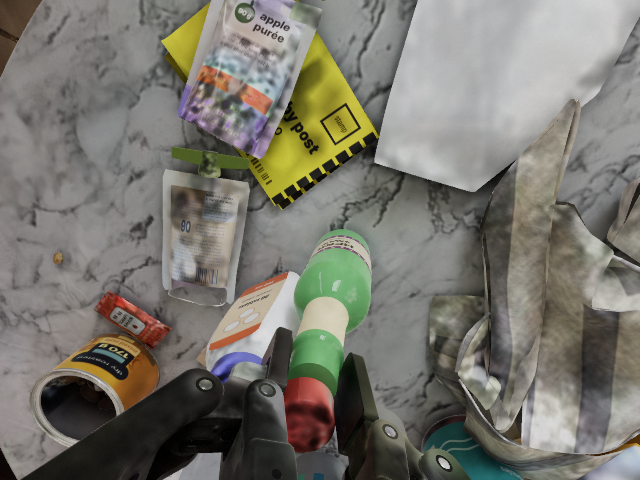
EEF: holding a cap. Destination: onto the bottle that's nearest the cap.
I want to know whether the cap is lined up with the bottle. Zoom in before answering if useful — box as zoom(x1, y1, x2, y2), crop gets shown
zoom(240, 350, 370, 480)
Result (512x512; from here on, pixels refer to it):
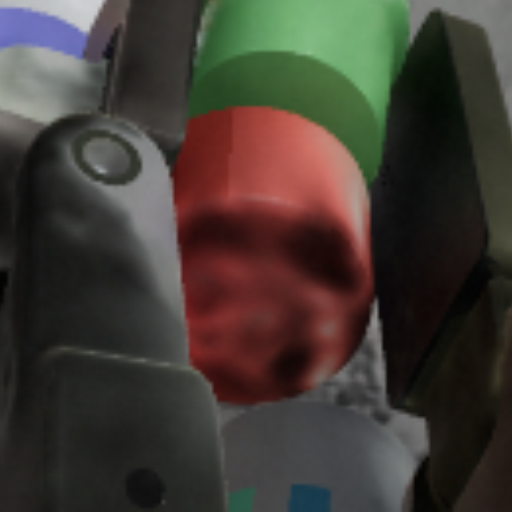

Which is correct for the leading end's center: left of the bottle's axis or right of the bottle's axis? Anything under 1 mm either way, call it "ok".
Left

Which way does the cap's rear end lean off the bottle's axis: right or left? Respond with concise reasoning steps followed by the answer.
Leading end at (250, 206)
10 mm back along its center line: (244, 282)
If it were straight, that would be at (236, 282)
The difference has a component of 8.0 px right
At about 10.48 px/mm, that's 8.0 / 10.48 = 0.8 mm
Its rear end leans asin(0.8 / 10) = 5° that way, so its leading end points left
Final answer: Right

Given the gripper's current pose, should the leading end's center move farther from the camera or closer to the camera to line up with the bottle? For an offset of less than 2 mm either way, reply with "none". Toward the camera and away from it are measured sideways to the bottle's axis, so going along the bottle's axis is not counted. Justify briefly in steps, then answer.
Leading end at (250, 206), bottle at (278, 140)
Gap along the axis ≈ 1.1 mm
Pushed straight on, it lands at (251, 199)
Its miss has a component of 62.6 px farther from the camera
Scale that way ≈ 8.13 px/mm
Offset = 62.6 / 8.13 = 7.7 mm
Final answer: Closer

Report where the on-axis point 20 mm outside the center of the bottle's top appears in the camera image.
(253, 295)
